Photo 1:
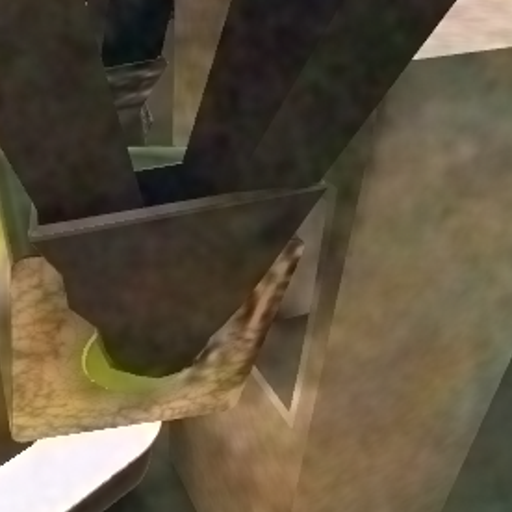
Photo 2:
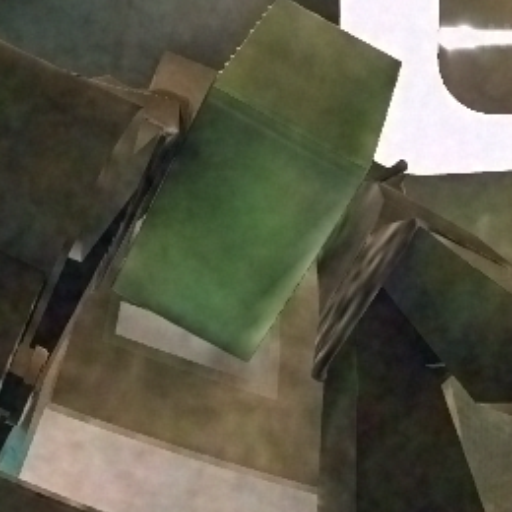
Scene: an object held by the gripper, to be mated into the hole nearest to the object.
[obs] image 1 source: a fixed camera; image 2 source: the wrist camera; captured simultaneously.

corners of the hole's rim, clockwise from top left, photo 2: (147, 200), (272, 246), (269, 386), (112, 332)
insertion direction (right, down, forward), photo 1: [0.94, -0.22, 0.25]
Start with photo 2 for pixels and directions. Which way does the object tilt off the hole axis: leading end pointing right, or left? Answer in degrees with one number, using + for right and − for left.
-3
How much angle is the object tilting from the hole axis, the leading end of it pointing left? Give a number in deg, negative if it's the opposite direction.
+3
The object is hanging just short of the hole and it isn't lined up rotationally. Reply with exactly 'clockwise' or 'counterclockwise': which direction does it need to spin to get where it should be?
counterclockwise
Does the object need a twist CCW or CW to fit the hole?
It needs an 11° twist CCW.
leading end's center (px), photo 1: (239, 286)
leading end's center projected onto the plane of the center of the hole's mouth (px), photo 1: (269, 279)
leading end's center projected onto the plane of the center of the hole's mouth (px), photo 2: (201, 285)
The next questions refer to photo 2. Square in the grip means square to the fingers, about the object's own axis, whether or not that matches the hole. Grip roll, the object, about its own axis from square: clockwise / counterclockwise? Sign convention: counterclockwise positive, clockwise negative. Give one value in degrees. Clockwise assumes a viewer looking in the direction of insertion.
-9
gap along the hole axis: 5.2 mm
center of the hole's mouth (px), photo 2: (201, 285)
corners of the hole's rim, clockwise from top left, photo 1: (246, 137), (329, 203), (290, 414), (229, 331)
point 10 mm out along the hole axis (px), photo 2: (224, 236)
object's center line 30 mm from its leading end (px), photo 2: (296, 111)
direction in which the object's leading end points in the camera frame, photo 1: [0.95, -0.10, 0.29]
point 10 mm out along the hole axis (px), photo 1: (212, 293)
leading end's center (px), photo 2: (213, 260)
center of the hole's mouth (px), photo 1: (269, 280)
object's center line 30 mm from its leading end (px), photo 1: (52, 303)
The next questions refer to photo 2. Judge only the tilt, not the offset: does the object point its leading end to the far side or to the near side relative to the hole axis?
far side
